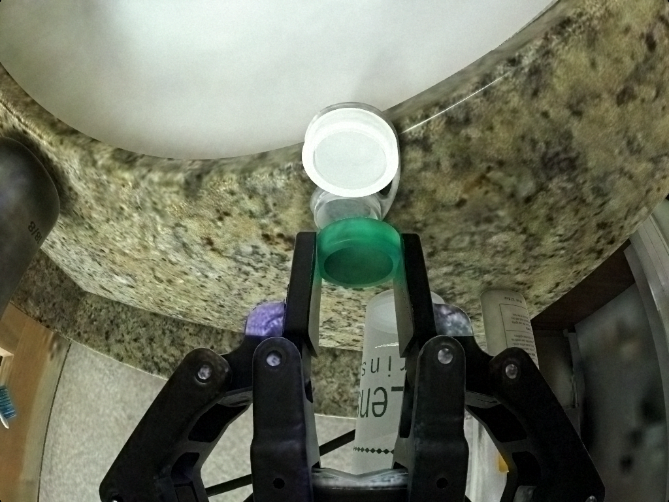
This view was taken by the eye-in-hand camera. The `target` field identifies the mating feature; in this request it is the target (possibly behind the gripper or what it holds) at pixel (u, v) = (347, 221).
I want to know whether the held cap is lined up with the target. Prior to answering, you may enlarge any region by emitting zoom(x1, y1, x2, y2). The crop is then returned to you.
zoom(280, 160, 430, 310)
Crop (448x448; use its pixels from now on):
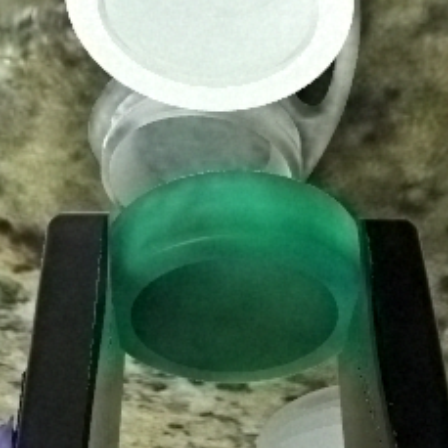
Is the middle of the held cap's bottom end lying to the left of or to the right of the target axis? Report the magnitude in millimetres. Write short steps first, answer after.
Leading end at [233, 256], target at [199, 183]
Gap along the axis ≈ 14.4 mm
Pushed straight on, it lands at [240, 168]
Its miss has a component of 38.6 px to the right
Scale that way ≈ 7.62 px/mm
Offset = 38.6 / 7.62 = 5.1 mm
Answer: Right, 5.1 mm
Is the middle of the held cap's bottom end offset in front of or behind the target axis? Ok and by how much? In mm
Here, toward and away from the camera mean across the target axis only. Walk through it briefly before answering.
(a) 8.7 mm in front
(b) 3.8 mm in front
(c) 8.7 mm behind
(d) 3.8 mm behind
Leading end at [233, 256], target at [199, 183]
Gap along the axis ≈ 14.4 mm
Pushed straight on, it lands at [240, 168]
Its miss has a component of 19.4 px toward the viewer
Scale that way ≈ 5.11 px/mm
Offset = 19.4 / 5.11 = 3.8 mm
Answer: b
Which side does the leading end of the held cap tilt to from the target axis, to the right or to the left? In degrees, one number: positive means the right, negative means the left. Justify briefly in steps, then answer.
Leading end at [233, 256]
10 mm back along its center line: [234, 327]
If it were straight, that would be at [227, 327]
The difference has a component of 7.2 px to the right
At about 8.89 px/mm, that's 7.2 / 8.89 = 0.8 mm
Its back end leans asin(0.8 / 10) = 5° that way, so its leading end points to the left
Answer: -5
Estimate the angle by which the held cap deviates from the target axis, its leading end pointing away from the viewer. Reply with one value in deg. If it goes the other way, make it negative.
+1
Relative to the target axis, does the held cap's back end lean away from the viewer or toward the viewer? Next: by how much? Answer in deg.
Toward, 1 deg
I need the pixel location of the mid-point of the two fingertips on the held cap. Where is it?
[233, 262]
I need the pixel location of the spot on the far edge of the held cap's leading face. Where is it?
[224, 326]
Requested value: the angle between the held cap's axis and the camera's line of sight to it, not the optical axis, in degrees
53 deg
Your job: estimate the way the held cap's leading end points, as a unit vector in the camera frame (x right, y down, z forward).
[0.03, -0.80, 0.59]
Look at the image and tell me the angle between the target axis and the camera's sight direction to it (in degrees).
49 deg
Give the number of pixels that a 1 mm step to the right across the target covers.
7.5
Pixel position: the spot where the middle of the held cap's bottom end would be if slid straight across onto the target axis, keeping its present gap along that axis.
[189, 271]
